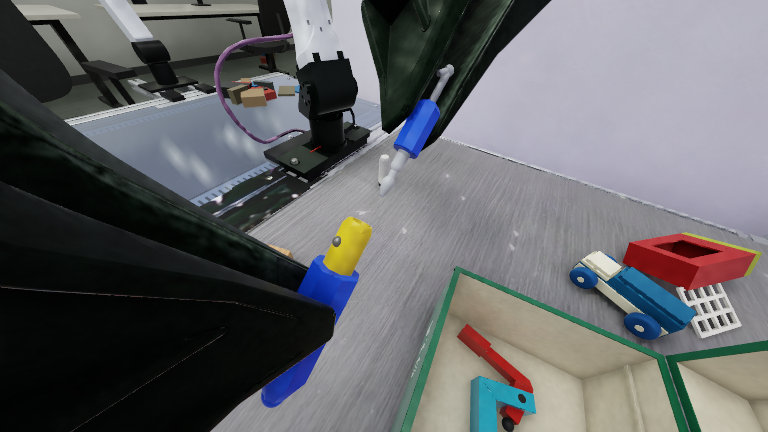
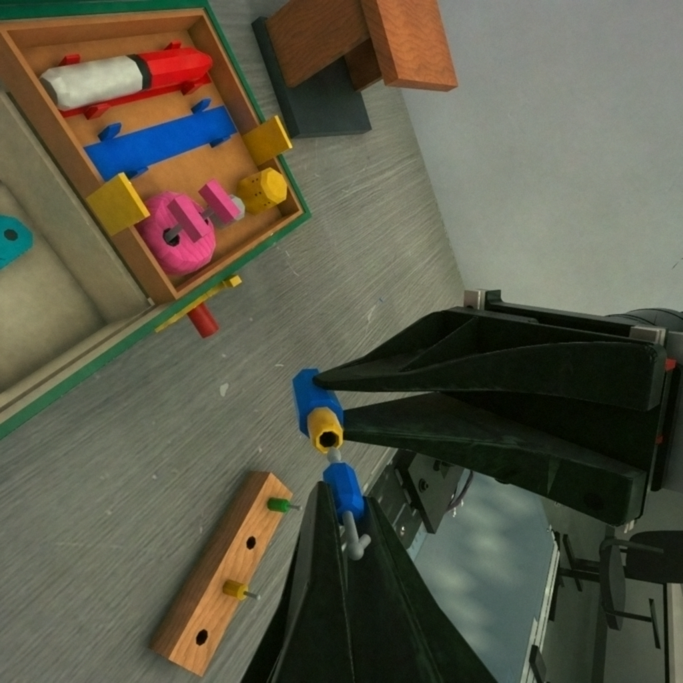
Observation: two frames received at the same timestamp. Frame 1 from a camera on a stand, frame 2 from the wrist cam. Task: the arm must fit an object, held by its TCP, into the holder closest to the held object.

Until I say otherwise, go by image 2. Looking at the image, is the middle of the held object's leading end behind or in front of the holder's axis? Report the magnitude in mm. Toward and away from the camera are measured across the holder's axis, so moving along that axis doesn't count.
in front, 3 mm
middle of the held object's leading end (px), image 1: [381, 196]
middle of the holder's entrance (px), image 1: [360, 222]
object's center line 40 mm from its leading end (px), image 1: [437, 91]
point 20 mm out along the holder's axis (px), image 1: [386, 171]
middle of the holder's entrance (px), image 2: [328, 441]
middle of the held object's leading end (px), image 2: [332, 448]
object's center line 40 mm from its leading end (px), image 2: [350, 527]
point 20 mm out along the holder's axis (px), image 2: [335, 471]
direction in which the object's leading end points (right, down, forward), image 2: [-0.13, -0.24, 0.96]
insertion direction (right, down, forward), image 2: [-0.15, -0.25, 0.96]
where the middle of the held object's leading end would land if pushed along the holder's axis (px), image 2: [327, 432]
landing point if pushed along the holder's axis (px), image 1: [365, 225]
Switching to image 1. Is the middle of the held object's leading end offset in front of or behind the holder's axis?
in front
